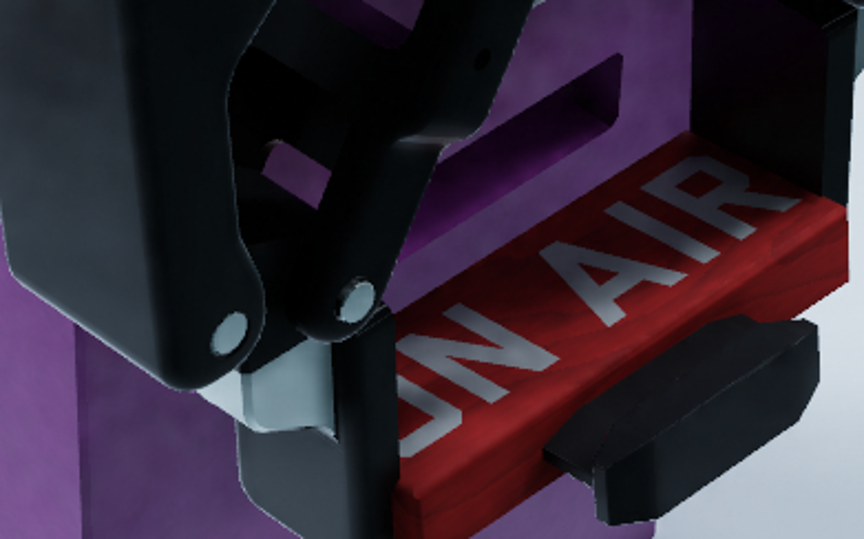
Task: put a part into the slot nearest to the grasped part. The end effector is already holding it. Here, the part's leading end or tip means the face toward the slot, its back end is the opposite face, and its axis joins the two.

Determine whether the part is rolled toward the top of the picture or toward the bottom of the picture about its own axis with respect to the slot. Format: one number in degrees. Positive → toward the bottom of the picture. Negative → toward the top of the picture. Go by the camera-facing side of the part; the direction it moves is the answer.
-0.3

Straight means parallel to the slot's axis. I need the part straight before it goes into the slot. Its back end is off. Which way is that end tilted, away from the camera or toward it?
Toward the camera.

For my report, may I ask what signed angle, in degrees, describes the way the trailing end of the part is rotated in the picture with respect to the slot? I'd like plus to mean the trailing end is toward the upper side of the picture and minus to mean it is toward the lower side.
+5.7°

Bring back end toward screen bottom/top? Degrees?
Toward screen bottom, 5.7°

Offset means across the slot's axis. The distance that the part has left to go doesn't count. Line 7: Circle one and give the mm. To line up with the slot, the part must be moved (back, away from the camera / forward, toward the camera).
Back, away from the camera, 5 mm

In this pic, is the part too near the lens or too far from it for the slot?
Too near
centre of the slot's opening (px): [411, 217]
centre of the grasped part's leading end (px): [478, 295]
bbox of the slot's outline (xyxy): [185, 48, 623, 397]
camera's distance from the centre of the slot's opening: 53.9 cm
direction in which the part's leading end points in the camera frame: [-0.71, -0.40, 0.58]
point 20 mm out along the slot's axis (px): [525, 299]

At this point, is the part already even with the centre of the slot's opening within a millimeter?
no
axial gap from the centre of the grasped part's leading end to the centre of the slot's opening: 17 mm
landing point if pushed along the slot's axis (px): [381, 225]
